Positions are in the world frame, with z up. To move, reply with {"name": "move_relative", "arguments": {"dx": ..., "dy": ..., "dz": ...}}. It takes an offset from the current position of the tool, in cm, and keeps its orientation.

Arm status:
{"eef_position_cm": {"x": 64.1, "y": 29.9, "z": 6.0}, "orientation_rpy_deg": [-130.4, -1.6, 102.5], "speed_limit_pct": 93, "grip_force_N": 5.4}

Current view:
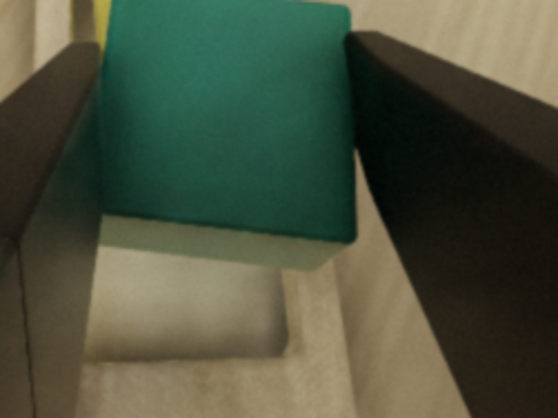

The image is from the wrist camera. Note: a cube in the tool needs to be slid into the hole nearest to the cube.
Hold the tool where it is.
{"name": "move_relative", "arguments": {"dx": 0.0, "dy": 0.0, "dz": 0.0}}
